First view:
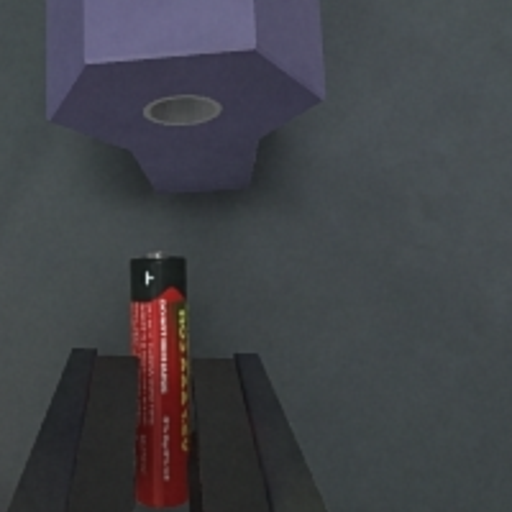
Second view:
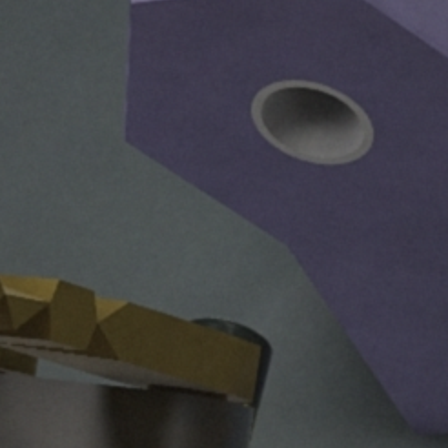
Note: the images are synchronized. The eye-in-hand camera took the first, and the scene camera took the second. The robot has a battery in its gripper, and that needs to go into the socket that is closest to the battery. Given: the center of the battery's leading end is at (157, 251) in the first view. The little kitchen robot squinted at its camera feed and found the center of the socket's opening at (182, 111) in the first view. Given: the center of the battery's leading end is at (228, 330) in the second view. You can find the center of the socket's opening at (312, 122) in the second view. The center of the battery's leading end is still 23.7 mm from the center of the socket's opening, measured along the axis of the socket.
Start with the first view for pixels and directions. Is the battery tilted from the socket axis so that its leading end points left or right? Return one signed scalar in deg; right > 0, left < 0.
1
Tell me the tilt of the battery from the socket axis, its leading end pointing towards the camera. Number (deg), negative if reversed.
10
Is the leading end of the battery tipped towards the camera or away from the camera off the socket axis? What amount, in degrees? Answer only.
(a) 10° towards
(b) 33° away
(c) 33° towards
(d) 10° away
a
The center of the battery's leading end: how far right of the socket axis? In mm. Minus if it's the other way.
-5.1
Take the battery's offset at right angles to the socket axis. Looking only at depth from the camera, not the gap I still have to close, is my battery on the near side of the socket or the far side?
It's on the far side.
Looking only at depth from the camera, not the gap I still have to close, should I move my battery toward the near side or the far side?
Toward the near side.
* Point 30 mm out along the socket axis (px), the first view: (188, 282)
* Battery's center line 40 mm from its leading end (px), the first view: (162, 473)
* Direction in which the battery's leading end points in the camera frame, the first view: [-0.02, -1.00, -0.02]
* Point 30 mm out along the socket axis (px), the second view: (236, 343)
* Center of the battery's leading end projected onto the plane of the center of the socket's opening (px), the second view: (287, 160)
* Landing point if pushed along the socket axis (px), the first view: (154, 124)
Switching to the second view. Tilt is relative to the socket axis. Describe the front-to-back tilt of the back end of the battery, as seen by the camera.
Leaning away from the camera
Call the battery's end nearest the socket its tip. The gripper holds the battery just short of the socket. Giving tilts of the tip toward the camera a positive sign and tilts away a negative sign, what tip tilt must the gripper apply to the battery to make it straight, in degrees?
-9°
